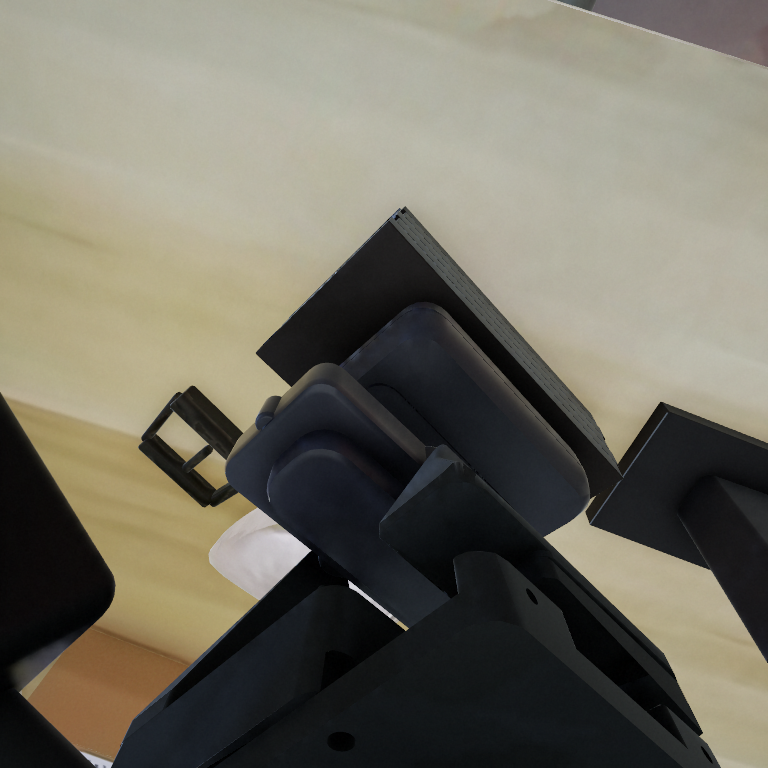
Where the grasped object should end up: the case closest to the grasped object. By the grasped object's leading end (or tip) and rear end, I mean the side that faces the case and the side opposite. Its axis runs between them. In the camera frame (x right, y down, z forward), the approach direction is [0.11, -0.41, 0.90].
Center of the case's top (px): (442, 476)
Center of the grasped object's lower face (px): (385, 500)
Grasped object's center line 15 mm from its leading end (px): (384, 527)
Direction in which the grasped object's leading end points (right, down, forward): [0.01, -0.37, 0.93]
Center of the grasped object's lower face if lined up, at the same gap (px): (440, 531)
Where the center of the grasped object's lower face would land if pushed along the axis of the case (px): (394, 448)

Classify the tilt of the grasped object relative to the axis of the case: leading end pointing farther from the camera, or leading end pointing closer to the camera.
Farther

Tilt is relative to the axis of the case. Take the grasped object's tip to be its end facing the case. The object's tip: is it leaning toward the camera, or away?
away

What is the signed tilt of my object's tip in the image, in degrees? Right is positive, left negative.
-5.6°

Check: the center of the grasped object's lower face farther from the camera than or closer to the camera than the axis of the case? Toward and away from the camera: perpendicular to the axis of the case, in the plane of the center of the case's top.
Closer
